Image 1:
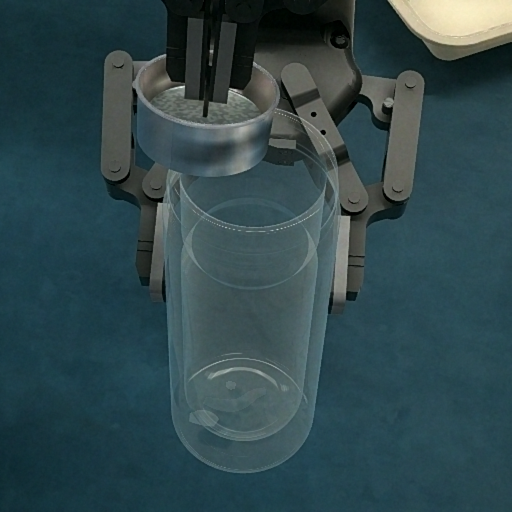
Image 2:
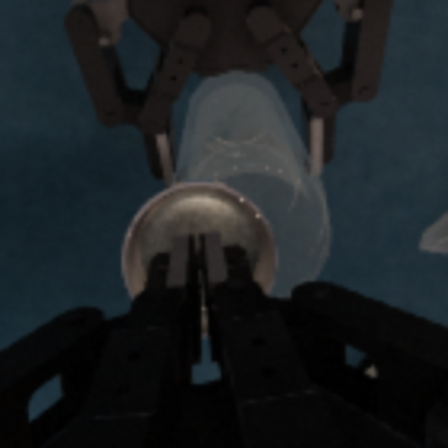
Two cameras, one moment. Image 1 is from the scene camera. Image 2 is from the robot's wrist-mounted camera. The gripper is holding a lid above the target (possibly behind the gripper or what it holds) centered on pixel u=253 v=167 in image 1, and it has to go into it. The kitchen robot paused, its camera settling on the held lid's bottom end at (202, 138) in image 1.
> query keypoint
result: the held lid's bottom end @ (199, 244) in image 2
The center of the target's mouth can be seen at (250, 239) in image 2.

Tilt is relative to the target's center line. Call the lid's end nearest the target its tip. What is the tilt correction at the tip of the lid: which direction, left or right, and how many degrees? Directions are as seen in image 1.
Right, 4°

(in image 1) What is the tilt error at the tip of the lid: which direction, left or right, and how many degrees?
Left, 4°

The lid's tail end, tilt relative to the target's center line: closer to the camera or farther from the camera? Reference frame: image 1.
Farther

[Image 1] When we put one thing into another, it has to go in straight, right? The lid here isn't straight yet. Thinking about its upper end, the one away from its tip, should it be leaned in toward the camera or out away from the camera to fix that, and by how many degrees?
In toward the camera, 15 degrees.

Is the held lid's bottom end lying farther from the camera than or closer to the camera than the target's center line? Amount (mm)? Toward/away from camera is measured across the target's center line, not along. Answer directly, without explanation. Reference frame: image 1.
Farther, 6 mm

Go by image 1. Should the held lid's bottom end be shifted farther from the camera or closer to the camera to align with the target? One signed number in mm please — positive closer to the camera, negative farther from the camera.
6

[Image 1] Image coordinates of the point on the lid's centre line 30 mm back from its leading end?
(209, 66)

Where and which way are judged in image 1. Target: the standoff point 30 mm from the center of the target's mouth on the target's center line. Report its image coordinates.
(256, 110)

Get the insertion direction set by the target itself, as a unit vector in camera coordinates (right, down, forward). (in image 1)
[-0.03, 0.60, 0.80]

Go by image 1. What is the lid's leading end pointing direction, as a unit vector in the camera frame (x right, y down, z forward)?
[-0.11, 0.77, 0.62]

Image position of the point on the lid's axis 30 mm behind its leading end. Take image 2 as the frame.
(199, 266)

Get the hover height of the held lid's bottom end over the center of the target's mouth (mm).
9 mm

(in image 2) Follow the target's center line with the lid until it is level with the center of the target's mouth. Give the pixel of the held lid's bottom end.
(200, 233)

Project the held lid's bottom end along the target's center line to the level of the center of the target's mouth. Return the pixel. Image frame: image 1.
(202, 154)

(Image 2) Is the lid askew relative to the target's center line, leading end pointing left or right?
Left

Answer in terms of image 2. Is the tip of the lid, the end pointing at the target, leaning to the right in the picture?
No

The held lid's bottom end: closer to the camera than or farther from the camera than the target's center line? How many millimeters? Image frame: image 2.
Closer, 3 mm
